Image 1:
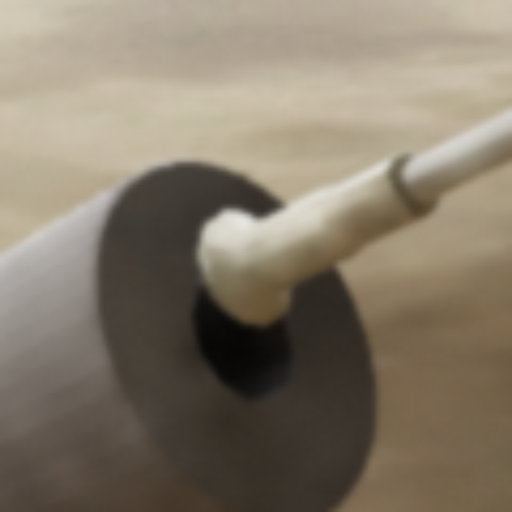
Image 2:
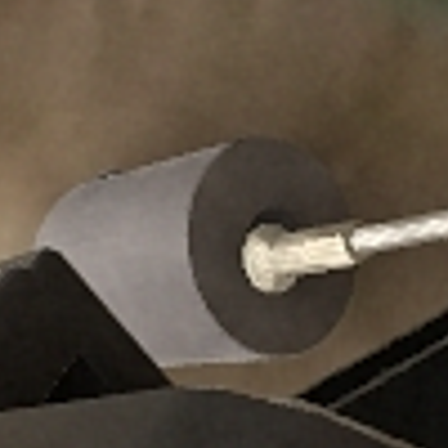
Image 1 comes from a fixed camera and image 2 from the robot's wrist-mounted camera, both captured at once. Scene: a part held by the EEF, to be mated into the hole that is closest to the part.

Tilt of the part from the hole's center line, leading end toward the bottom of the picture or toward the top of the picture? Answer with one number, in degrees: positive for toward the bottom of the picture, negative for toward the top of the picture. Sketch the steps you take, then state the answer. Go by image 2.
Leading end at (262, 260)
20 mm back along its center line: (368, 239)
If it were straight, that would be at (368, 242)
The difference has a component of 2.7 px toward the top of the picture
At about 8.35 px/mm, that's 2.7 / 8.35 = 0.3 mm
Its back end leans asin(0.3 / 20) = 1° that way, so its leading end points toward the bottom of the picture
So: 1
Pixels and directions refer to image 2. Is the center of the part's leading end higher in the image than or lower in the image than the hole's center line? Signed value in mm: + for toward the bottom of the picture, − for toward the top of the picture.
1.6
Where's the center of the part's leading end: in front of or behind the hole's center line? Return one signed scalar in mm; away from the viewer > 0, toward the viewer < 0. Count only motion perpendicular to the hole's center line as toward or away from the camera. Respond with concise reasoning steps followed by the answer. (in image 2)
Image 2: leading end at (262, 260), hole at (276, 245)
Image 1: leading end at (228, 277), hole at (243, 336)
Let g be the gap along the axis, d the offset away from image 2's camera, and s the offset downward in image 2
s ≈ 1.6 mm
In image 2 it looks -2.2 mm out along the axis: 0.65 g + 0.76 d - 0.01 s = -2.2
In image 1 it looks 1.0 mm out along the axis: 0.77 g - 0.14 d - 0.62 s = 1.0
Solving: g = 1.8 mm, d = -4.4 mm
So: -4.4
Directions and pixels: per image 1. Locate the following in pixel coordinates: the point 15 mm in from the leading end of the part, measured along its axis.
(378, 202)
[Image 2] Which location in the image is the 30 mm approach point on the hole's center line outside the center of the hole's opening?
(441, 216)
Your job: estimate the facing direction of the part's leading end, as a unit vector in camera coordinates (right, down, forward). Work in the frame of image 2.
[-0.65, 0.20, 0.73]
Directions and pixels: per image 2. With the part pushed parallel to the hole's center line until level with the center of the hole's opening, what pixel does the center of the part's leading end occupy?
(254, 261)
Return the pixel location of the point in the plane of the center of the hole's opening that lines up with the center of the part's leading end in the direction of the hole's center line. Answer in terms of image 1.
(212, 285)
